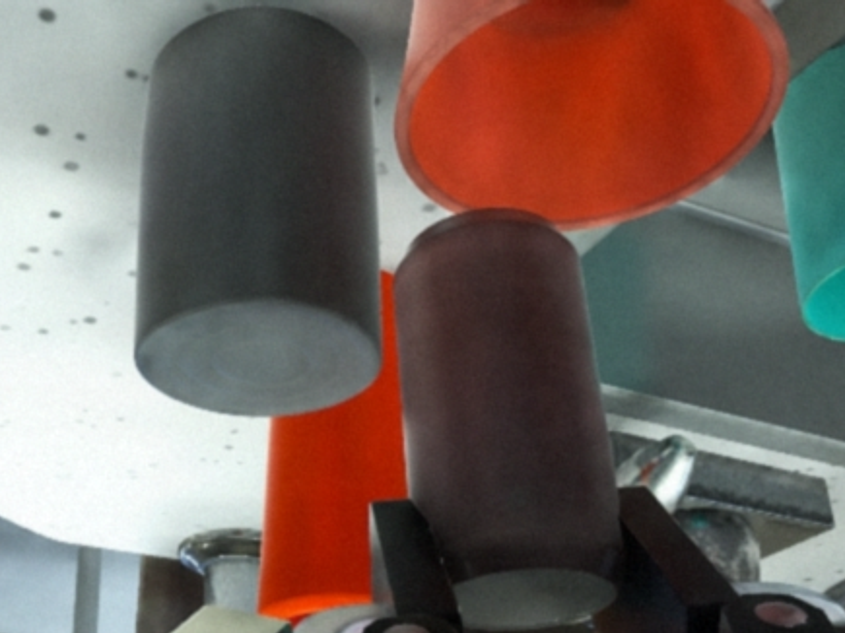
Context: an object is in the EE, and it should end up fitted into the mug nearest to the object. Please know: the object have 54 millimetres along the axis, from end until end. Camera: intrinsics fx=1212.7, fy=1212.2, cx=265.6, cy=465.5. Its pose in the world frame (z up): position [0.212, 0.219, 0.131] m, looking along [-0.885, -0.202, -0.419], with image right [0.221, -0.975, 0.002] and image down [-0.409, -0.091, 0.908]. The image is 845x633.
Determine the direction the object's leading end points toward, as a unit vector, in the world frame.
[-0.03, 0.01, -1.00]
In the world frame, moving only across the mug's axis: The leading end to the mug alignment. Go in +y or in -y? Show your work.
Move right ≈ 17.3 mm, along [0.47, -0.88, 0.00]
Move away from the camera ≈ -0.1 mm, along [-0.88, -0.47, 0.00]
y: 17.3 × -0.88 + -0.1 × -0.47 = -15.2 mm
=> -y
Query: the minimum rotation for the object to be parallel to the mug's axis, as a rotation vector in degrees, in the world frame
[0, -2, 0]
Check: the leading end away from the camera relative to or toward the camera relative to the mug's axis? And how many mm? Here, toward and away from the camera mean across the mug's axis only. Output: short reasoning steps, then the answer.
Leading end at [483, 257], mug at [586, 120]
Gap along the axis ≈ 21.8 mm
Pushed straight in, it lands at [472, 140]
Its miss has a component of 0.4 px away from the camera
Scale that way ≈ 4.21 px/mm
Offset = 0.4 / 4.21 = 0.1 mm
=> Away, 0.1 mm
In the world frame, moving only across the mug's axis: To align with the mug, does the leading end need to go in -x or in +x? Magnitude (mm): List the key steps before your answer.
Move right ≈ 17.3 mm, along [0.47, -0.88, 0.00]
Move away from the camera ≈ -0.1 mm, along [-0.88, -0.47, 0.00]
x: 17.3 × 0.47 + -0.1 × -0.88 = 8.2 mm
=> +x, 8.2 mm
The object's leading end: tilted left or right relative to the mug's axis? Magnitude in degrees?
Left, 1°
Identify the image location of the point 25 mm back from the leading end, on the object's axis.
[500, 404]
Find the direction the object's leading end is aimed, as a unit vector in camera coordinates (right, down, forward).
[-0.02, -0.90, 0.44]
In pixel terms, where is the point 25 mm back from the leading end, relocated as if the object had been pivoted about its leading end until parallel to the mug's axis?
[496, 406]
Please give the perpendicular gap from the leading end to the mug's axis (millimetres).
17.3 mm
